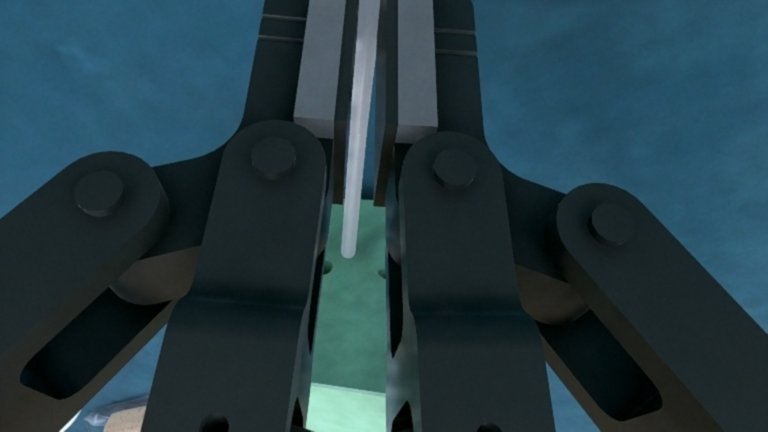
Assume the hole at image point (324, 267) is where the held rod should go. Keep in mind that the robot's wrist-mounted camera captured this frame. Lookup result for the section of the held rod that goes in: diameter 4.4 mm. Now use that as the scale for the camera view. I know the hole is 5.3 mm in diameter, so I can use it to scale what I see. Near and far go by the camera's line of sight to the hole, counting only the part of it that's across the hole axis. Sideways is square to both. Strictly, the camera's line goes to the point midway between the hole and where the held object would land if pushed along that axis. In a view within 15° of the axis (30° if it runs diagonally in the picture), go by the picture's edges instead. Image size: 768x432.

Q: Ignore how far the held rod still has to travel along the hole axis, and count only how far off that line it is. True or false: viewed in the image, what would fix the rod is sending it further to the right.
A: False
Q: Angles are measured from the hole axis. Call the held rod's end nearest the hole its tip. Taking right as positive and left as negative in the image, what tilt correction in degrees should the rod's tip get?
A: 11°
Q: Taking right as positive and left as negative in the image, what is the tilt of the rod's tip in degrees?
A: -11°
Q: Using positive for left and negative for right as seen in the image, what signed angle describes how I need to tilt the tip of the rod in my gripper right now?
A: -11°
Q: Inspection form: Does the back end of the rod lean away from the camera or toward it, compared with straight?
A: The back end leans 13° toward the camera.
